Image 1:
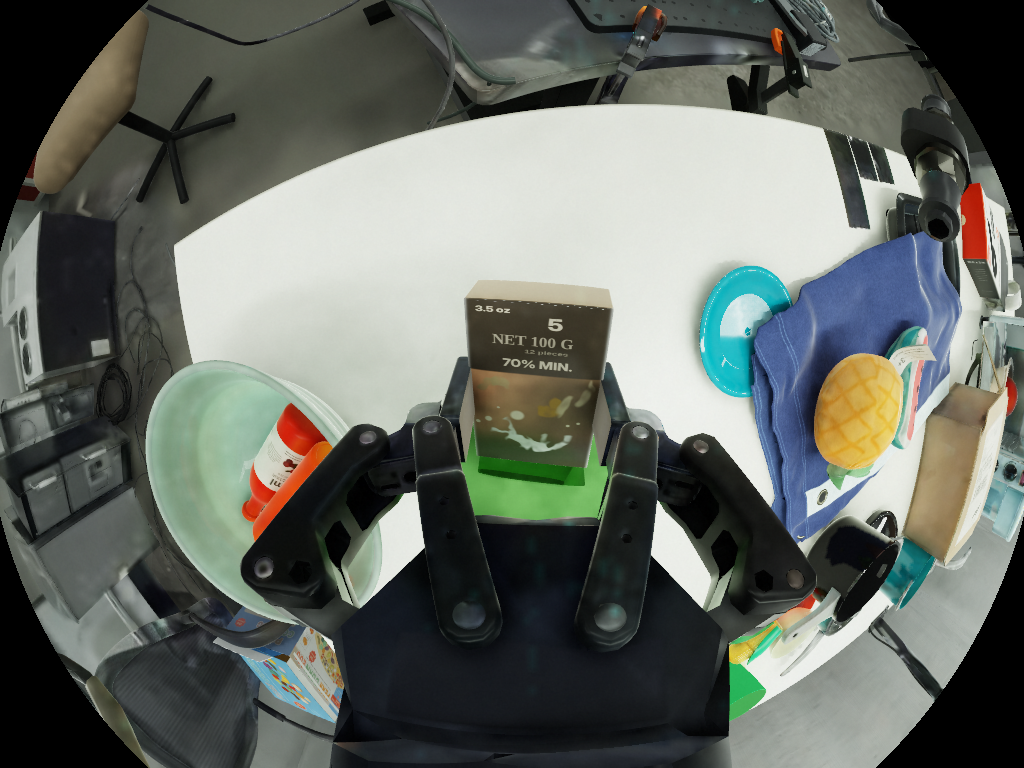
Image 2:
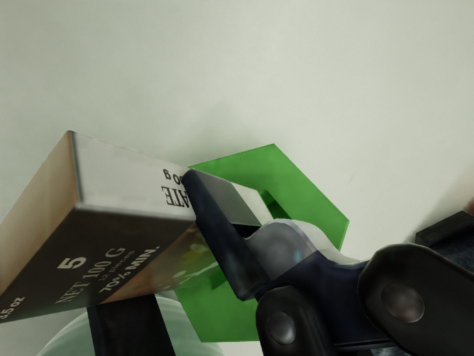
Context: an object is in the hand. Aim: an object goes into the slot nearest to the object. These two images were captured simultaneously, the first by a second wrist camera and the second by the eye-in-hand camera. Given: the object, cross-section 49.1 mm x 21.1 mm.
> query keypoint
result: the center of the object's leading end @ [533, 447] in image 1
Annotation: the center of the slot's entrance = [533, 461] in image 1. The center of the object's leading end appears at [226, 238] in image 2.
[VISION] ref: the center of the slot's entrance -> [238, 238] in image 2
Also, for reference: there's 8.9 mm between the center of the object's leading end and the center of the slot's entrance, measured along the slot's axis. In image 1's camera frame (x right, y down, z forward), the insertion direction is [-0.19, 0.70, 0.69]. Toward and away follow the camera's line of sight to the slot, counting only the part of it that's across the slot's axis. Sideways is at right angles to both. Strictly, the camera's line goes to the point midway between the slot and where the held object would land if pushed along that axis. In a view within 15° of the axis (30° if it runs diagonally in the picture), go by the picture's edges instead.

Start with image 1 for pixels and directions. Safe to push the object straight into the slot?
Not yet. Tilt the object's rear end 13° right and 5° closer to the camera, pivoting on its leading end. Roll it 8° counterclockwise, as seen from its rear end. Move the object 2.4 mm right and 1.1 mm closer to the camera. Then guide it straight in.
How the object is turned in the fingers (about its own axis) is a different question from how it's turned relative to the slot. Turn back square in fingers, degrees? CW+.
-7°
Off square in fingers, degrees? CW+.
+7°
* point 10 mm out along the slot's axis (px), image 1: [538, 449]
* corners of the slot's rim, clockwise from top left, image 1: [482, 434], [582, 448], [585, 487], [477, 474]
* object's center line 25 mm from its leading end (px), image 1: [535, 404]
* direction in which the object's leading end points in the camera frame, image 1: [0.00, 0.82, 0.58]
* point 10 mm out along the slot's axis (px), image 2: [231, 238]
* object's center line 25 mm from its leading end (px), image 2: [185, 237]
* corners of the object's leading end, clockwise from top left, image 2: [185, 246], [256, 187], [279, 227], [198, 285]
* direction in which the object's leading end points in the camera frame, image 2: [0.57, 0.20, 0.79]
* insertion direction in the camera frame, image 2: [0.35, 0.23, 0.91]
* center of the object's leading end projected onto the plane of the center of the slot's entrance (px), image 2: [233, 238]
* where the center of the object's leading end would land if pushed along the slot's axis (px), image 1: [529, 457]
